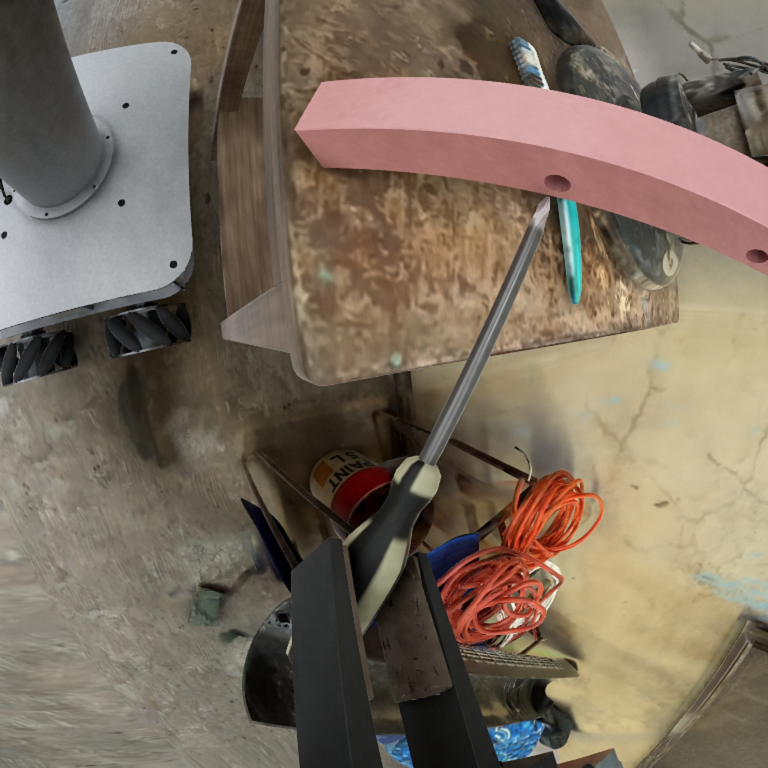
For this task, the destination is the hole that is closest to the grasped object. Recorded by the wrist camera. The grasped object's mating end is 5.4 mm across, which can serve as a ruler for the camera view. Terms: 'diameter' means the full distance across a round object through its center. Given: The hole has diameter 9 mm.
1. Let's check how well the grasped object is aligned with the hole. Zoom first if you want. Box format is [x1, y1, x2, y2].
[490, 140, 620, 270]
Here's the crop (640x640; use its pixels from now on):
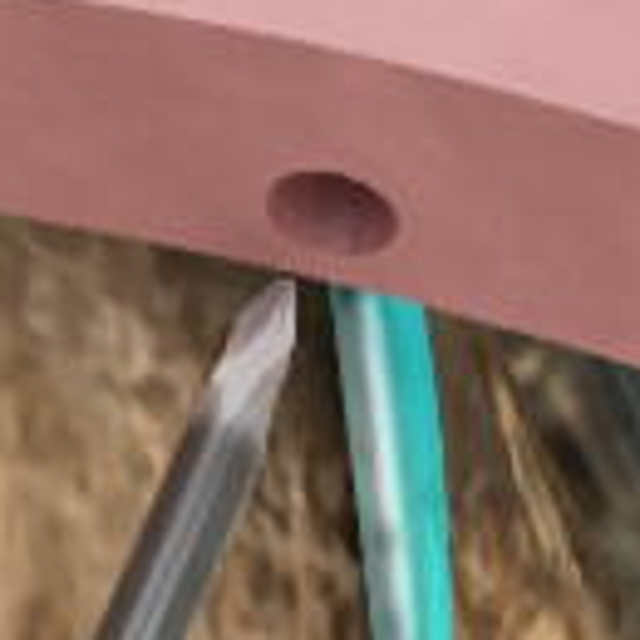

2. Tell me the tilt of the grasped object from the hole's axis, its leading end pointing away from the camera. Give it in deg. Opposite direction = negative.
0

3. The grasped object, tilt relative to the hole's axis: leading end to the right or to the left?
Right

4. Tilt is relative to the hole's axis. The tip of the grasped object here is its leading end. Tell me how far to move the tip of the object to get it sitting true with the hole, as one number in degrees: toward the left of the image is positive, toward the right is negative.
10°

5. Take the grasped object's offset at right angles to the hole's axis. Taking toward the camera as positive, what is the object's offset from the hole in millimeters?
-3.3 mm

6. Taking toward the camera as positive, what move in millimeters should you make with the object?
3.3 mm

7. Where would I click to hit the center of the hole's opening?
[331, 214]

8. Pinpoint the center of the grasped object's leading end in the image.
[287, 282]

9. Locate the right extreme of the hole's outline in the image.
[399, 230]

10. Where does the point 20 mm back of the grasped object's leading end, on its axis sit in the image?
[189, 522]

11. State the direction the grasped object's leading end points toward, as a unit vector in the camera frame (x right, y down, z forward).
[0.44, -0.90, -0.04]

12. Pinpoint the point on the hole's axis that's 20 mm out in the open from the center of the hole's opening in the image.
[290, 465]

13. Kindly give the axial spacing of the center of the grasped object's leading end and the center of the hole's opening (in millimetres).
4.1 mm

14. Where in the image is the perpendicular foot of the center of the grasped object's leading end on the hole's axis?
[324, 261]

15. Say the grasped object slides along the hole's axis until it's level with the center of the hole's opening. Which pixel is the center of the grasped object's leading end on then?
[295, 235]

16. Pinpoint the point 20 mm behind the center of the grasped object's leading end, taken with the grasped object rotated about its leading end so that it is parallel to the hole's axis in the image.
[240, 537]

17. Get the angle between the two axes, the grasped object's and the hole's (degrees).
10°
